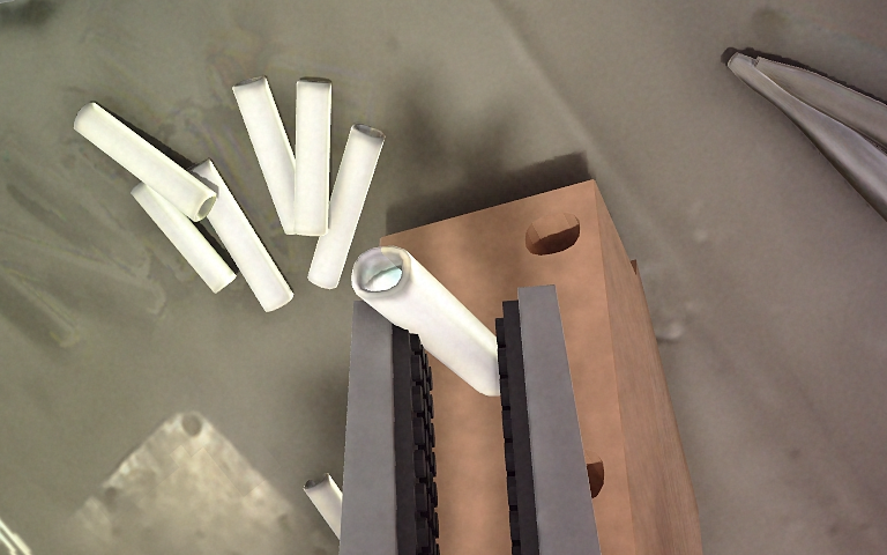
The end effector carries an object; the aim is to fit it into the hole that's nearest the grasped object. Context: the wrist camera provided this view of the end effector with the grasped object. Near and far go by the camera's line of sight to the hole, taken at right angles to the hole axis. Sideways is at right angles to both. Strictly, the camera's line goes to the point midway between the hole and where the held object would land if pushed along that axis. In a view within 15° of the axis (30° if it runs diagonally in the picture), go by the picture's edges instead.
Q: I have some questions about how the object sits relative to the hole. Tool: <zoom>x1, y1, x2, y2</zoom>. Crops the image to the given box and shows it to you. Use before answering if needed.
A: <zoom>300, 190, 650, 540</zoom>
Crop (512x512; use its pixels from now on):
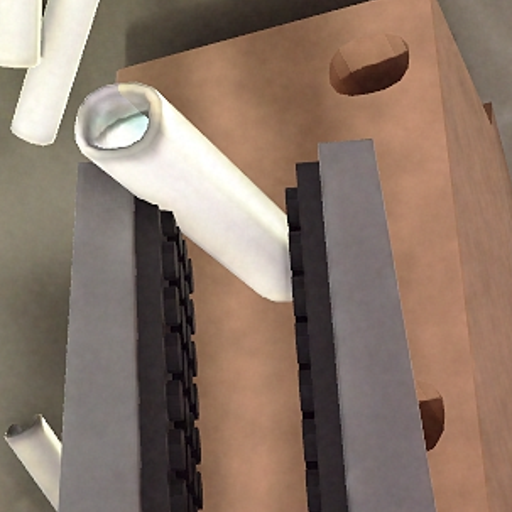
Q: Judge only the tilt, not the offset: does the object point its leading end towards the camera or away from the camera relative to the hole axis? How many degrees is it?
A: 13 deg away
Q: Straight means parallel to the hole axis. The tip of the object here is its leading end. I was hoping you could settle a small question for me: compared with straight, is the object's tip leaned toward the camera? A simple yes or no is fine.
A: No
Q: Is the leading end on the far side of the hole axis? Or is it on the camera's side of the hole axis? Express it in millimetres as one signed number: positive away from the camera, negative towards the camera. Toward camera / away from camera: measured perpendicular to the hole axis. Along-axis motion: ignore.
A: 4.0
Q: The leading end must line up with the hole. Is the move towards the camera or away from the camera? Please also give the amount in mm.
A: 4.0 mm towards
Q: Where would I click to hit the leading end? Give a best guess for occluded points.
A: (290, 271)
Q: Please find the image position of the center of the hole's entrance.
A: (396, 420)
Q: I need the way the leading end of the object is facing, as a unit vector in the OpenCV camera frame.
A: [0.37, 0.37, 0.85]
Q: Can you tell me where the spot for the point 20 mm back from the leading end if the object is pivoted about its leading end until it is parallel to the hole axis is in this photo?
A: (212, 155)
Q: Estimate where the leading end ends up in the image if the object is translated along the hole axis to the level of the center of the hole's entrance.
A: (374, 396)
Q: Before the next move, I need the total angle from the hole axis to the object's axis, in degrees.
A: 15
